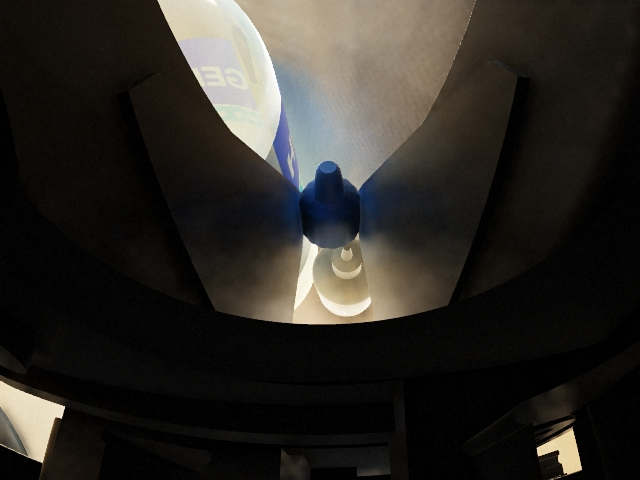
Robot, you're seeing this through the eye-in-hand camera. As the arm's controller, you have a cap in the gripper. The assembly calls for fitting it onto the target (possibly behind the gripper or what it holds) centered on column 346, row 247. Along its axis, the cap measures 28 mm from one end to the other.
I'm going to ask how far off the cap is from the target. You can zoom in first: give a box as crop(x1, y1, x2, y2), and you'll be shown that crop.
crop(280, 160, 400, 280)
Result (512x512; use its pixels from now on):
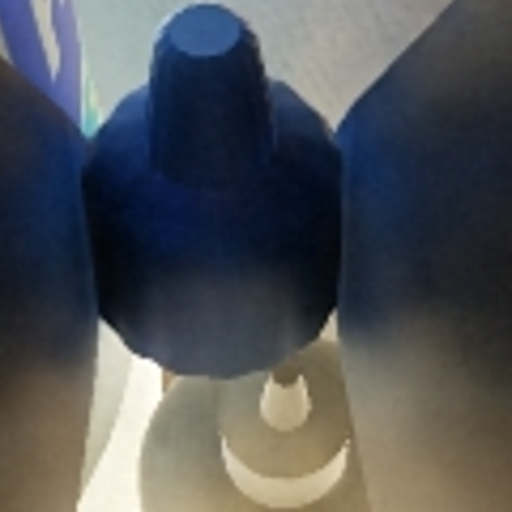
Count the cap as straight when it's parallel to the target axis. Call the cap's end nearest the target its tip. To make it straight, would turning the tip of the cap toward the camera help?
No
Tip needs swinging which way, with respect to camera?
Away from the camera.
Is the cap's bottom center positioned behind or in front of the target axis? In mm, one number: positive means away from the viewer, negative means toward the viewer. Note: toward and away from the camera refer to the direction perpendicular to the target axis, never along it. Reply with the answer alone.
-0.2
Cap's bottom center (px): (217, 265)
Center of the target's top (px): (285, 372)
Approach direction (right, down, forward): [0.08, 0.35, 0.93]
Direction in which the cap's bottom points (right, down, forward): [0.06, 0.48, 0.88]
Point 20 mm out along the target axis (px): (285, 292)
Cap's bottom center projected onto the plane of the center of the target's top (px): (230, 377)
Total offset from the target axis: 5.3 mm
